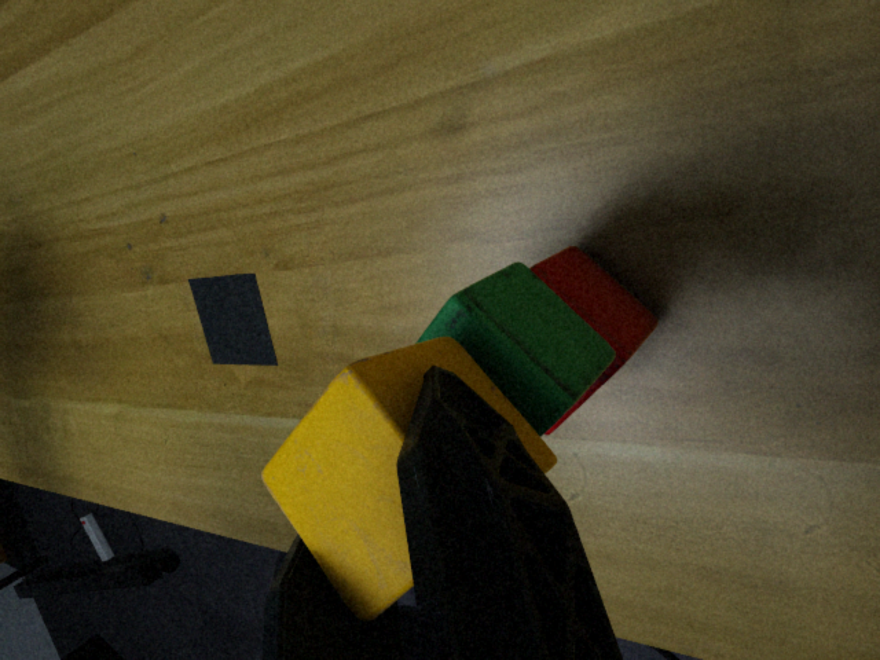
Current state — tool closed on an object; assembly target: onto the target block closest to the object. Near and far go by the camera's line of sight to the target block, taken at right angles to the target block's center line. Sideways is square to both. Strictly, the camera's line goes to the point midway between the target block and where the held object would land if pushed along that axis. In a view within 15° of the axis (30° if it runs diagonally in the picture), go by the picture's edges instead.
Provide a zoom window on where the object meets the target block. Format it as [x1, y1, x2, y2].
[200, 160, 700, 660]
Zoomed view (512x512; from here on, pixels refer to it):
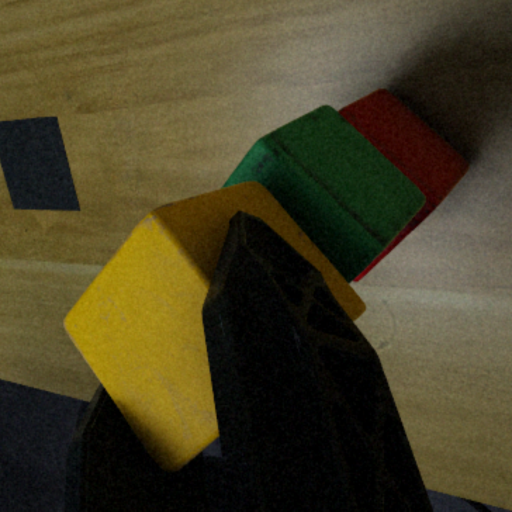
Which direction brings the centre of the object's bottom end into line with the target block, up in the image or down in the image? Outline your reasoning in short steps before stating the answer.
Leading end at x=262, y=288, target block at x=272, y=244
Gap along the axis ≈ 7.5 mm
Pushed straight on, it lands at x=277, y=275
Its miss has a component of 27.1 px down in the image
Scale that way ≈ 3.95 px/mm
Offset = 27.1 / 3.95 = 6.9 mm
Answer: up
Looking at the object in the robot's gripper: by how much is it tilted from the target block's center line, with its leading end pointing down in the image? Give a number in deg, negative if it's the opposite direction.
7
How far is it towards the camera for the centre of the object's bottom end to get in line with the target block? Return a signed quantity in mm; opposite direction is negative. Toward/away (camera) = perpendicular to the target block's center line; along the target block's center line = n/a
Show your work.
Leading end at x=262, y=288, target block at x=272, y=244
Gap along the axis ≈ 7.5 mm
Pushed straight on, it lands at x=277, y=275
Its miss has a component of 15.5 px away from the camera
Scale that way ≈ 2.99 px/mm
Offset = 15.5 / 2.99 = 5.2 mm
Answer: 5.2
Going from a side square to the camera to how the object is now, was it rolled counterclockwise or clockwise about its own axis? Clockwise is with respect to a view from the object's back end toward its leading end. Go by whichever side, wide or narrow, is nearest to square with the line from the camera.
counterclockwise
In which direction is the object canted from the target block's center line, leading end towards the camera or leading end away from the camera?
away
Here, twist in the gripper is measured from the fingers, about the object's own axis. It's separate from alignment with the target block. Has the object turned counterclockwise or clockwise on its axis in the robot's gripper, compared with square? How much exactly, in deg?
1 degree counterclockwise
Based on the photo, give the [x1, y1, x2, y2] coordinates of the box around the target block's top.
[184, 136, 378, 343]
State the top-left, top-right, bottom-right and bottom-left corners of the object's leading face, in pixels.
x=258, y=175, x=371, y=306, x=266, y=396, x=172, y=274
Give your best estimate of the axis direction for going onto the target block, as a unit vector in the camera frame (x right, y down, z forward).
[0.53, -0.31, 0.79]
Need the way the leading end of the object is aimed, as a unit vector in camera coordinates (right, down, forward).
[0.53, -0.14, 0.83]
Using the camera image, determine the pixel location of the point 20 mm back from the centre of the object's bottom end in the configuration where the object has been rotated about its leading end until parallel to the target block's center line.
x=216, y=329
